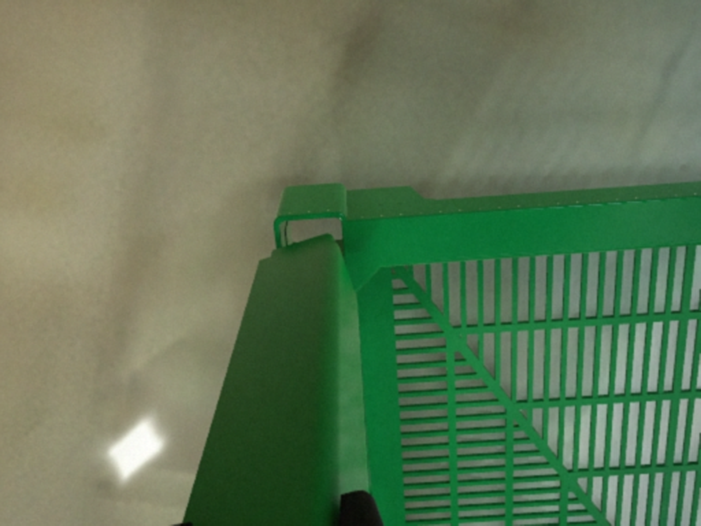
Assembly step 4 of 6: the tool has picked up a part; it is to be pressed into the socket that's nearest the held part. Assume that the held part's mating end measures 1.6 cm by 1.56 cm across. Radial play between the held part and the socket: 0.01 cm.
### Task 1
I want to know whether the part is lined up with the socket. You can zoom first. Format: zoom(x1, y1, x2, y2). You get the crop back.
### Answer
zoom(150, 150, 410, 410)
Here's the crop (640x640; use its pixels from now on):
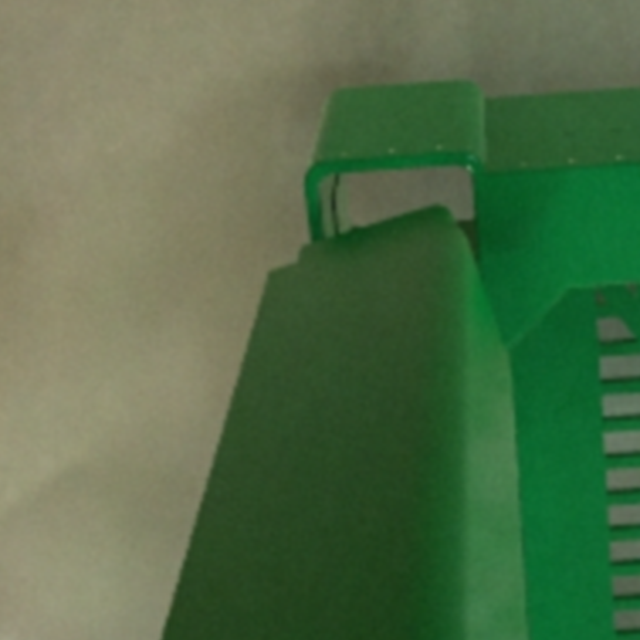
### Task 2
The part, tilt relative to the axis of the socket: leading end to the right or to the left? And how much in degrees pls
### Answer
0°
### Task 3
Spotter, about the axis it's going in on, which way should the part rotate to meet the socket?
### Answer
Clockwise
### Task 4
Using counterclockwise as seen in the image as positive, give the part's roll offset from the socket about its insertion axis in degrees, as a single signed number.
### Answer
14
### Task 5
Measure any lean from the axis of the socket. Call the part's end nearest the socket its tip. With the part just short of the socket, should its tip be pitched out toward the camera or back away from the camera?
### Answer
Out toward the camera
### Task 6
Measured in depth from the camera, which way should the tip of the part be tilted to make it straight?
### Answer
Toward the camera
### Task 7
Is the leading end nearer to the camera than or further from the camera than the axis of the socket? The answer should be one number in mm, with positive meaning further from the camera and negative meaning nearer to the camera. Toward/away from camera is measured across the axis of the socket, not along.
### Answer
2.6
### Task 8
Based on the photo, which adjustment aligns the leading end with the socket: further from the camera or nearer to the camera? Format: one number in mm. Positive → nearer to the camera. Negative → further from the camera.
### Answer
2.6
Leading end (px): (398, 291)
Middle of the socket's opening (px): (400, 242)
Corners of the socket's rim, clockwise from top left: (316, 175), (471, 164), (483, 307), (332, 317)
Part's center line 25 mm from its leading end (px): (389, 383)
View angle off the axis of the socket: 22°
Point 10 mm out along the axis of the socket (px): (396, 278)
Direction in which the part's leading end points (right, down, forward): [-0.01, -0.33, 0.95]
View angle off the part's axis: 20°
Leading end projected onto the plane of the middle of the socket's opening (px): (401, 264)
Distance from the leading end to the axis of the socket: 2.6 mm
